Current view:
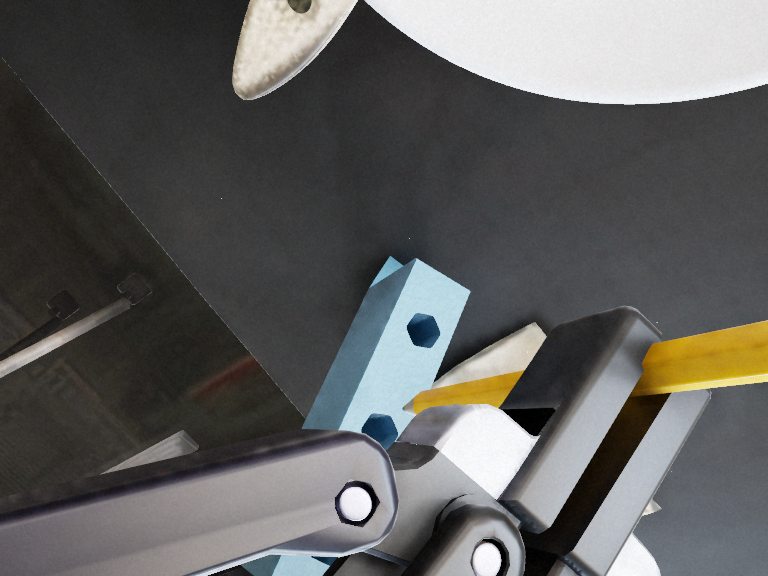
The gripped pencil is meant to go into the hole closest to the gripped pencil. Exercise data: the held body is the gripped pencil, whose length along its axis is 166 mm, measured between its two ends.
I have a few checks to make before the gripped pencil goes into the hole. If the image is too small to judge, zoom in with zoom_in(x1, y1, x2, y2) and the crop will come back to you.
zoom_in(310, 330, 450, 470)
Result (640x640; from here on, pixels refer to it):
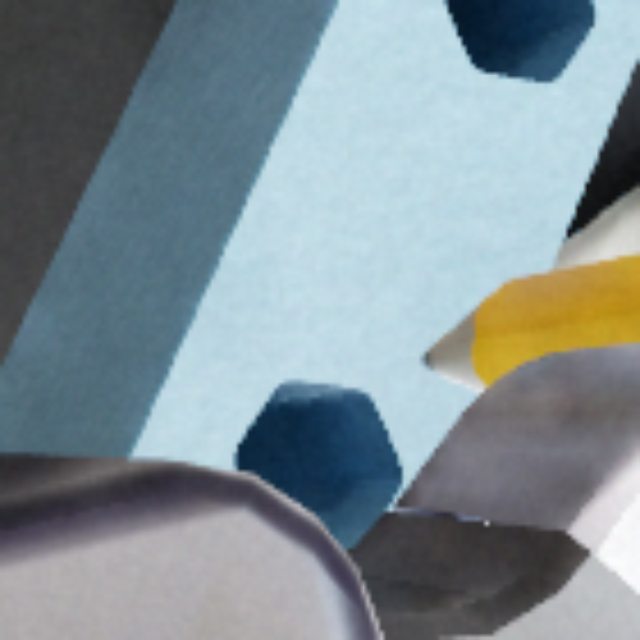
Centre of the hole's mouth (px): [319, 467]
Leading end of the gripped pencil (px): [428, 360]
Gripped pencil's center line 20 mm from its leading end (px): [577, 337]
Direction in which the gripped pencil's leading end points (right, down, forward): [-0.39, 0.23, 0.89]
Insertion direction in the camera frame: [-0.37, 0.23, 0.90]
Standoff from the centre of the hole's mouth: 21.5 mm
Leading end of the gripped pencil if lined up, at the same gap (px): [448, 455]
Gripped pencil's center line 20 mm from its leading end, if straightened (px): [572, 337]
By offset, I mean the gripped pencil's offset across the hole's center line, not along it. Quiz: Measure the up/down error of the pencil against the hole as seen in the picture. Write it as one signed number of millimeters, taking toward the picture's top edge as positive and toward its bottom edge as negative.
+5.8 mm
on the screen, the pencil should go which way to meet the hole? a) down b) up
a
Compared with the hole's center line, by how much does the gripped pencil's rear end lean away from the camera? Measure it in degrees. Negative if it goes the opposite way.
0.9
